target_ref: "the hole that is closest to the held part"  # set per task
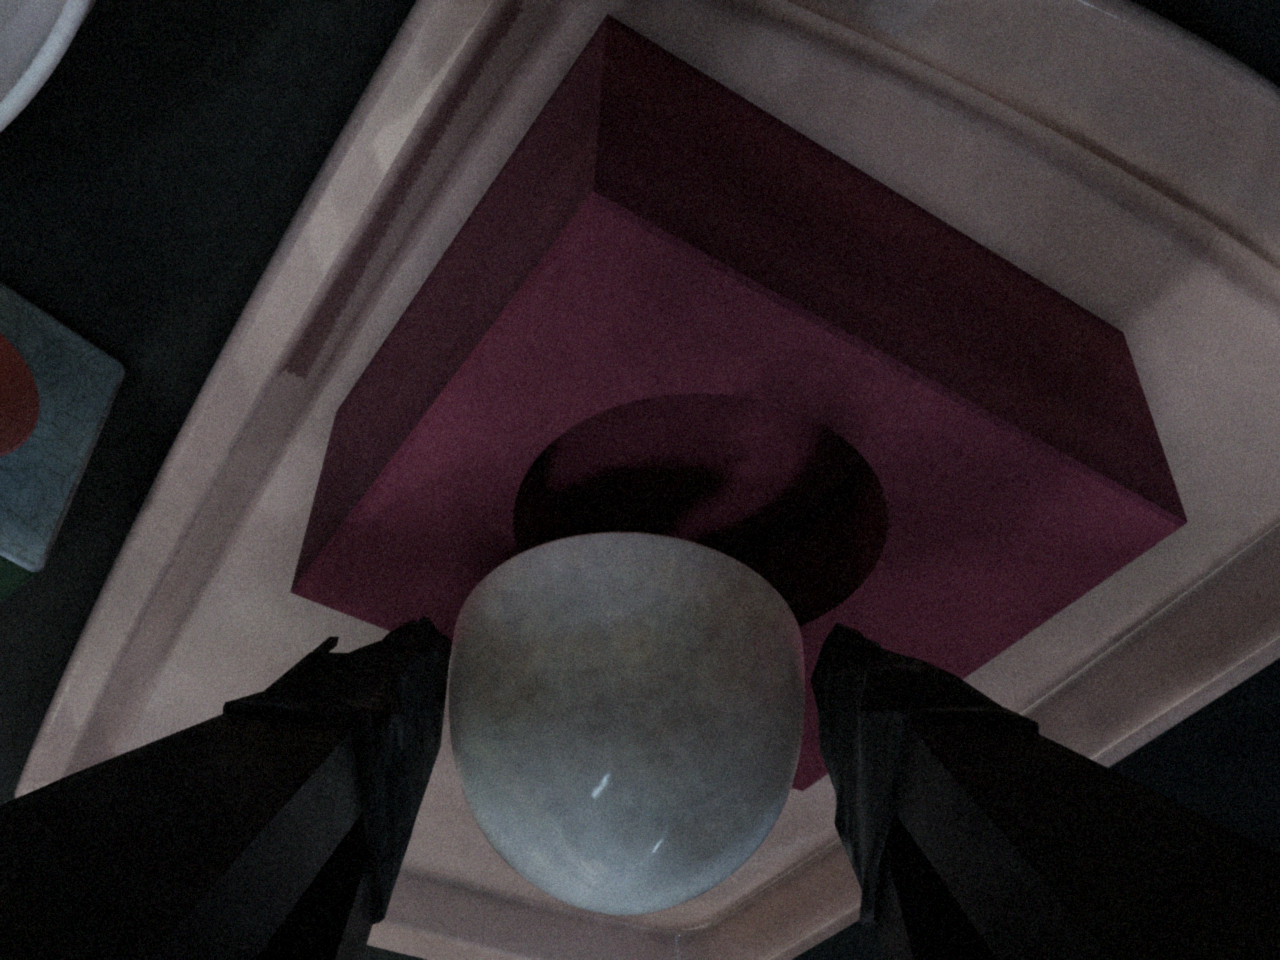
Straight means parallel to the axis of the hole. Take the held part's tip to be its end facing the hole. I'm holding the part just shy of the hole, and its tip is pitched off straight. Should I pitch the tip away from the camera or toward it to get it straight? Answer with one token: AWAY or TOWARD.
TOWARD
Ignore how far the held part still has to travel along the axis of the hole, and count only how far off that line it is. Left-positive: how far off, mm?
7.7 mm
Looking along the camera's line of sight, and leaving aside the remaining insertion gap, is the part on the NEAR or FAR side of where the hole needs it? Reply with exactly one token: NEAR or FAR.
FAR
